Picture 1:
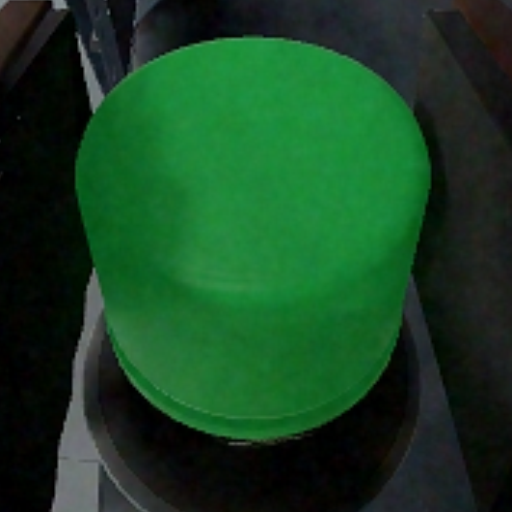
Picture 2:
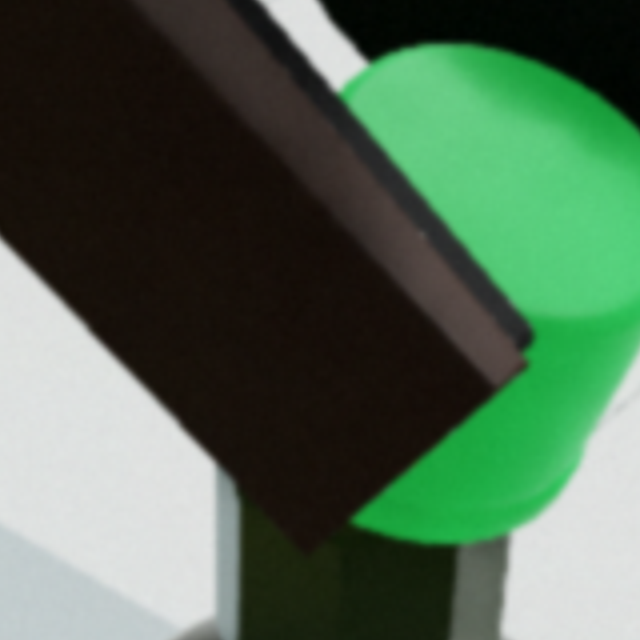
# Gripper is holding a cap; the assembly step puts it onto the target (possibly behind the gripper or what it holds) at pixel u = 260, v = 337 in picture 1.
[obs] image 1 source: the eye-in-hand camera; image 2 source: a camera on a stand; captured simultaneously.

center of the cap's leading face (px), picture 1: (253, 306)
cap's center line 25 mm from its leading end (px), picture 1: (252, 141)
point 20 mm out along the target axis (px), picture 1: (266, 300)
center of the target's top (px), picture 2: (368, 449)
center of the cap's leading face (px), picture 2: (401, 391)
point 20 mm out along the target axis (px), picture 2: (381, 247)
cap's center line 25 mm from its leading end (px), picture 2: (515, 177)
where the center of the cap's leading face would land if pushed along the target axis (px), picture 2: (397, 456)
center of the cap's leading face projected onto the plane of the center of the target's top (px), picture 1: (252, 317)
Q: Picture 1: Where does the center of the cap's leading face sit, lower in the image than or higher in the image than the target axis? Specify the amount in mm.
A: higher, 2 mm
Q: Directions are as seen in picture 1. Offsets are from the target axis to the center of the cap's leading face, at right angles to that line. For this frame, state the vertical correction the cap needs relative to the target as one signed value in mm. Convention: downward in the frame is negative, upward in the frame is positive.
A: -2 mm
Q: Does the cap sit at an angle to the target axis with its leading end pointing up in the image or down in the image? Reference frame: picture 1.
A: down
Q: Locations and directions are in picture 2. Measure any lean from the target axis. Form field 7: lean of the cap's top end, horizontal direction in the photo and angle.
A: Right, 16.3°
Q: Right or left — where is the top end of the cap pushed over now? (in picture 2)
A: It is pushed over to the right.
